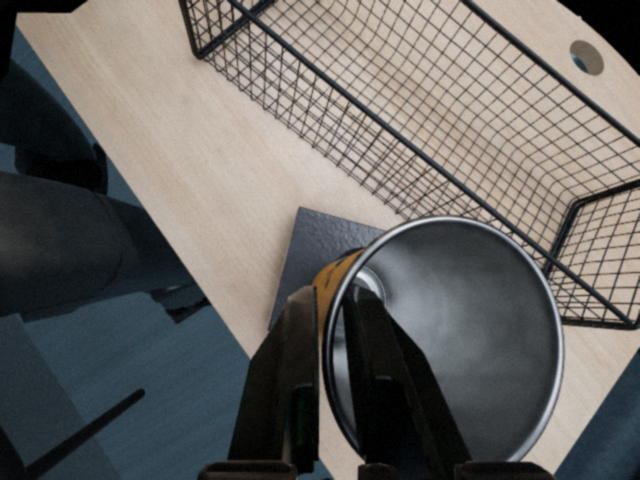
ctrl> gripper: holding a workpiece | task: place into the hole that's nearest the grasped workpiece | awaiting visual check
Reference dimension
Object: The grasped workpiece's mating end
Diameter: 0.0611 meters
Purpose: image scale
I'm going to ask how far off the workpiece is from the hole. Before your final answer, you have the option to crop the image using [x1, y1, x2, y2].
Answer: [200, 190, 490, 480]
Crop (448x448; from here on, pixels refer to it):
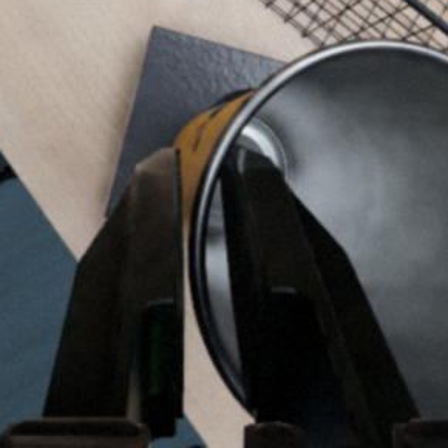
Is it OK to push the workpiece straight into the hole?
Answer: Not yet. Tilt the workpiece's back end 8° up in the image, pivoting on its leading end. Shift the workpiece 8 mm up in the image and 16 mm farther from the camera. Then guide it straight in.
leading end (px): (229, 172)
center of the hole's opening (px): (257, 152)
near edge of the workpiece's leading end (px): (166, 179)
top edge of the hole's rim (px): (248, 88)
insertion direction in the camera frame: [-0.20, 0.22, 0.95]
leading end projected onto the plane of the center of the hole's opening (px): (227, 172)
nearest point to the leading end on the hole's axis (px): (260, 152)
